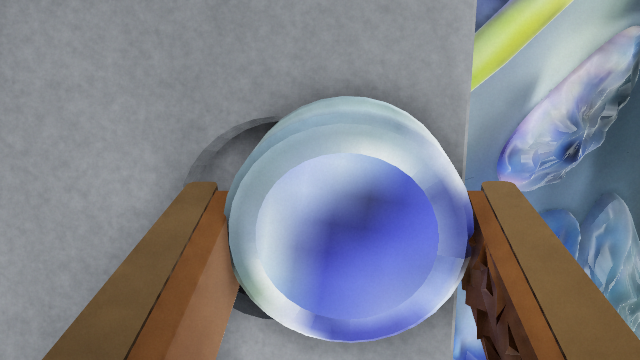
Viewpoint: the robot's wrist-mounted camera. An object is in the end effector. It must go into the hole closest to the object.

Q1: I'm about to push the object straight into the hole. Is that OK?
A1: No. Tilt the object's rear end 17 deg up in the image, pivoting on its leading end. Move the object 11.3 mm left and 3.3 mm down in the image. Then slide it straight in.

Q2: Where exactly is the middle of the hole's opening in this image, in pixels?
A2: [277, 218]

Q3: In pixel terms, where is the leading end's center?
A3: [347, 201]

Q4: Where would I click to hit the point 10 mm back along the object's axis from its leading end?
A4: [346, 229]

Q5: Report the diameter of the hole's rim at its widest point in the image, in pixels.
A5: 205 px

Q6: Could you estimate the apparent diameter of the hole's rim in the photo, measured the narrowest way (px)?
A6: 200 px

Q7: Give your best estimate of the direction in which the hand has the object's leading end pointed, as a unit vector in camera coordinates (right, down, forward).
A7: [0.07, -0.32, 0.94]

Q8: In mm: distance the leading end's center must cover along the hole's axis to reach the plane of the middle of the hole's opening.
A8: Unclear from nearly end-on: about 0 to 10 mm. A look from the side would settle it.

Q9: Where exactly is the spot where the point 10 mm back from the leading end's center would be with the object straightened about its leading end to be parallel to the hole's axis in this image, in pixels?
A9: [346, 207]
